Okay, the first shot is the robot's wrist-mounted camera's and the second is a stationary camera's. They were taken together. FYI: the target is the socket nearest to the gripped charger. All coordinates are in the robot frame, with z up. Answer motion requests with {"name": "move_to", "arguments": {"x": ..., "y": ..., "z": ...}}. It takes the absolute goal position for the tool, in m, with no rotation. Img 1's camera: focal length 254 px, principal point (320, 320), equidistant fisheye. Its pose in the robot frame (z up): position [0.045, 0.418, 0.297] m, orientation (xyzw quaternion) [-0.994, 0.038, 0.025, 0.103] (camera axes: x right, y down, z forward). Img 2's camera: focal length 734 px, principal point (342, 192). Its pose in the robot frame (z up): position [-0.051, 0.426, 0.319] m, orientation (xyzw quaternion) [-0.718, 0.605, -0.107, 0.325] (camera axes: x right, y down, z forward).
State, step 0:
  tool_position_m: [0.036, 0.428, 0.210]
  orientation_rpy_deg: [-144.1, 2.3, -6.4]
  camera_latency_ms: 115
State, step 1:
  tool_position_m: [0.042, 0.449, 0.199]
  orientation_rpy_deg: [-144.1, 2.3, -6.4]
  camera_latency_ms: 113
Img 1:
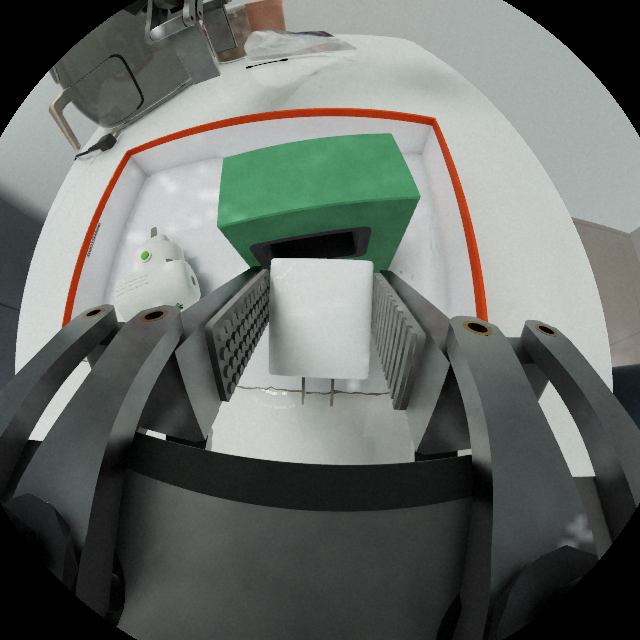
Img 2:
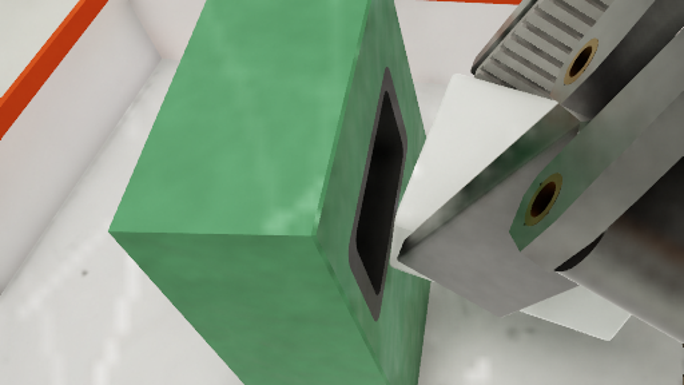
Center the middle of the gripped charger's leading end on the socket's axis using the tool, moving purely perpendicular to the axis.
{"name": "move_to", "arguments": {"x": 0.038, "y": 0.449, "z": 0.196}}

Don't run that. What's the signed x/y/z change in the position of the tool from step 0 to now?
[0.006, 0.021, -0.011]

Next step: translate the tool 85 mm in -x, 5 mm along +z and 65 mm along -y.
{"name": "move_to", "arguments": {"x": -0.043, "y": 0.384, "z": 0.204}}
